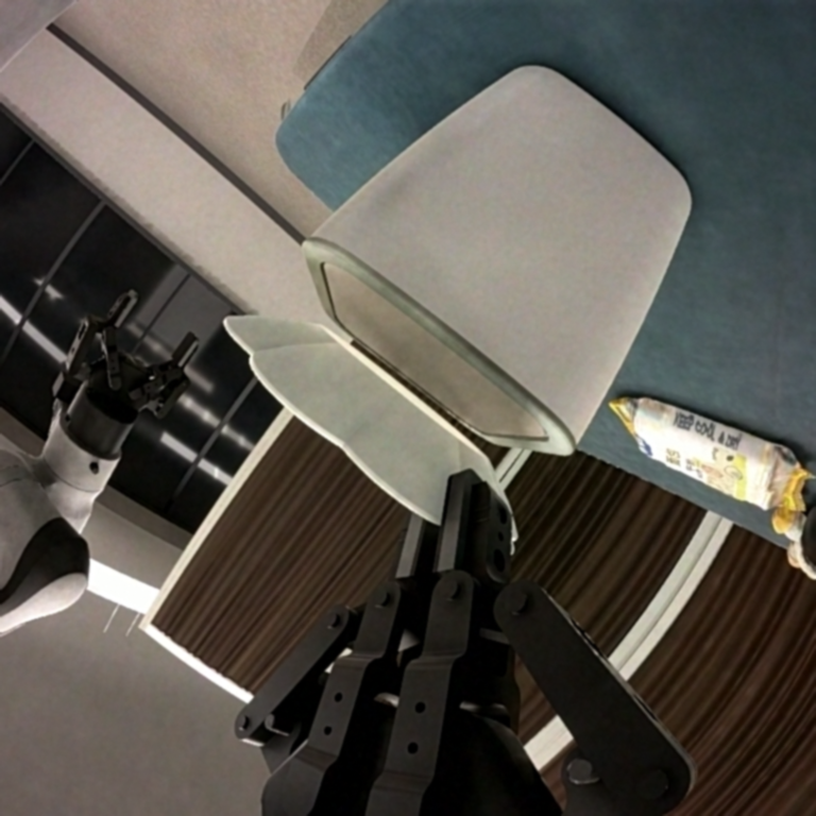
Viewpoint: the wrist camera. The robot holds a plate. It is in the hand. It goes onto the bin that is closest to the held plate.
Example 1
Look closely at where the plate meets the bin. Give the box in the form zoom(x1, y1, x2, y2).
zoom(170, 30, 660, 520)
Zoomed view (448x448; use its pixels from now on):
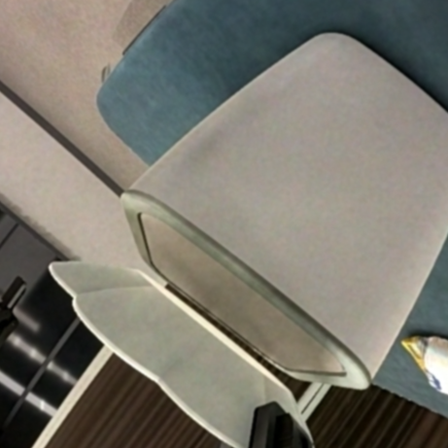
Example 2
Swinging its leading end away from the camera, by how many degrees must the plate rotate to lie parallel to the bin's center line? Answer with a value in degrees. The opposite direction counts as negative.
+9
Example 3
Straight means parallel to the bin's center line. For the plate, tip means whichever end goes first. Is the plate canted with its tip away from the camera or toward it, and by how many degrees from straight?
Tip toward the camera, 9°
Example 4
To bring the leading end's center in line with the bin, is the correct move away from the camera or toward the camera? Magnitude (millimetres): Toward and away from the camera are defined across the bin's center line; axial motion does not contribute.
Unclear from this view: somewhere between 0.0 mm and 12.0 mm away. A closer look or another angle would help.
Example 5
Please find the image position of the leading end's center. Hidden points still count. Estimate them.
(214, 330)
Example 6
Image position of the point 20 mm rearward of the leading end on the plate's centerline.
(190, 360)
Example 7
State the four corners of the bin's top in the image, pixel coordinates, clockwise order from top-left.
(109, 174), (391, 395), (290, 379), (142, 264)
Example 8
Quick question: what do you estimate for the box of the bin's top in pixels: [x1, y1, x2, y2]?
[109, 174, 391, 395]
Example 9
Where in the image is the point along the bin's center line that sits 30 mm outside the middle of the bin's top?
(195, 352)
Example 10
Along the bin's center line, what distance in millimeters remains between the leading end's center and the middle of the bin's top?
15.0 mm
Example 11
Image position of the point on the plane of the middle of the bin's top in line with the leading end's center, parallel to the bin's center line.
(231, 307)
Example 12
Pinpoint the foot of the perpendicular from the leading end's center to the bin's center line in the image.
(212, 330)
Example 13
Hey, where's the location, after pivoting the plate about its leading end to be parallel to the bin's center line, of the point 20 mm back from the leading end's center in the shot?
(190, 360)
